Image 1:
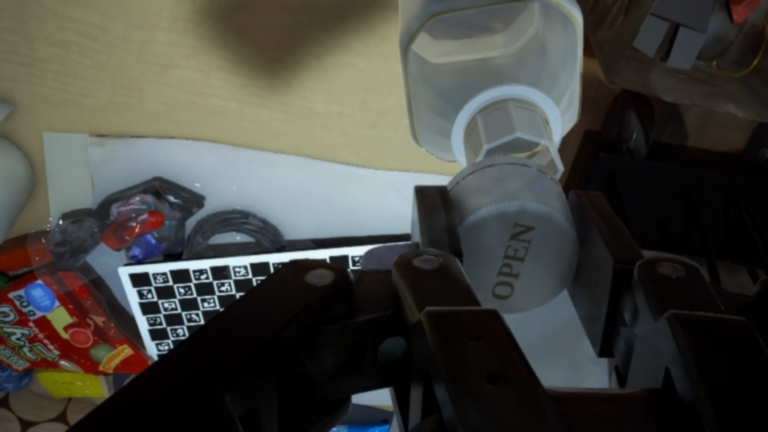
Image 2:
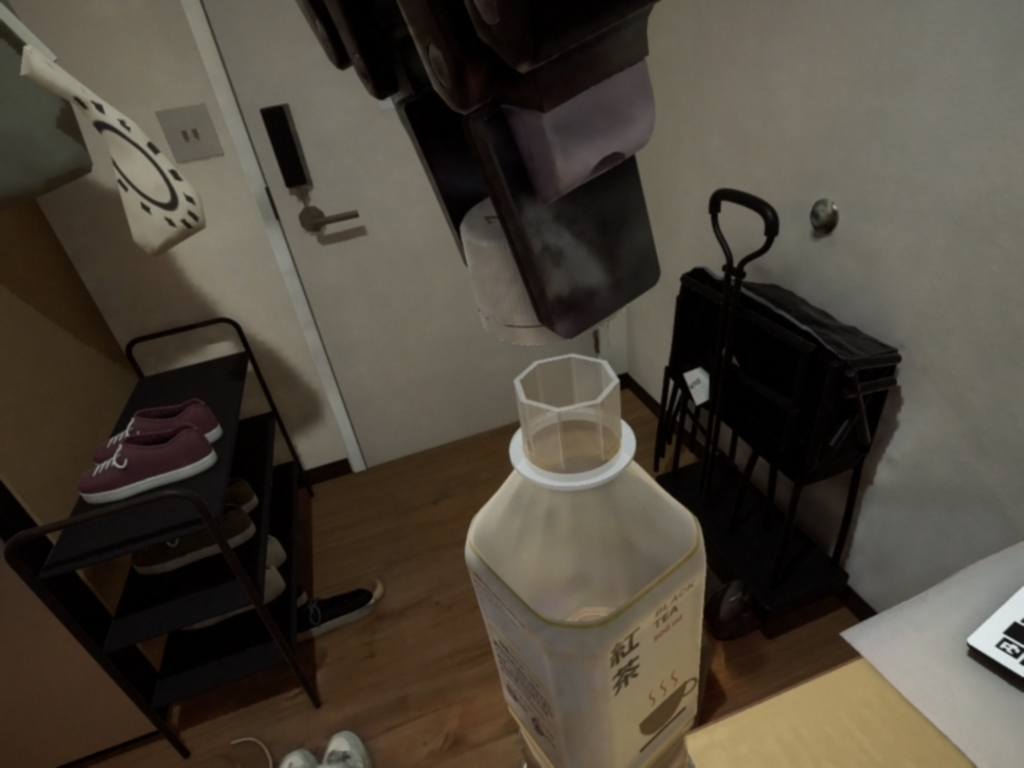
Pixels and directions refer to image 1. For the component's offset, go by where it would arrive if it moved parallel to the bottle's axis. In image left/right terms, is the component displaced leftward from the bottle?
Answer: Yes

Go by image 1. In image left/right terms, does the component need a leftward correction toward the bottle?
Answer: No

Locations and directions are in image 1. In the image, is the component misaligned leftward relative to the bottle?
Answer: Yes

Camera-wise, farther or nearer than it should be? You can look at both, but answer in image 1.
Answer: Nearer

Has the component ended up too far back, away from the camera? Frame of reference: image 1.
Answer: No

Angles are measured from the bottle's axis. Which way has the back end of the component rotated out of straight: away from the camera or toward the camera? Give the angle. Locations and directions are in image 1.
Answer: Toward the camera, 7°

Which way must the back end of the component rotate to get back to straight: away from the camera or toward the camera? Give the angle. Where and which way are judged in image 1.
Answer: Away from the camera, 7°
